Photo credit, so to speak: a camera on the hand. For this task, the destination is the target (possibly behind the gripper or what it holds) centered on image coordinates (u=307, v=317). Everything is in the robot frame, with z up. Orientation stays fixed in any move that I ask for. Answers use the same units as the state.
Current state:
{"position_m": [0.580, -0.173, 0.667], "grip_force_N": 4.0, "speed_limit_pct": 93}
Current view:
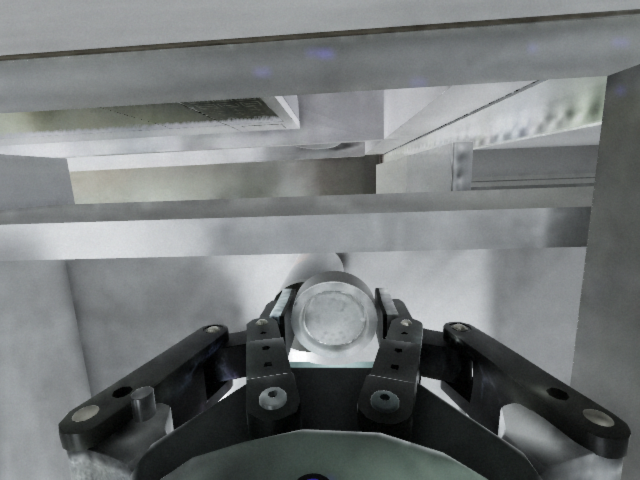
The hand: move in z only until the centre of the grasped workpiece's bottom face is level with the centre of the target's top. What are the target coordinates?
[0.580, -0.173, 0.658]
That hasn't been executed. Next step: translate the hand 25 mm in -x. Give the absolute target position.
[0.555, -0.173, 0.667]
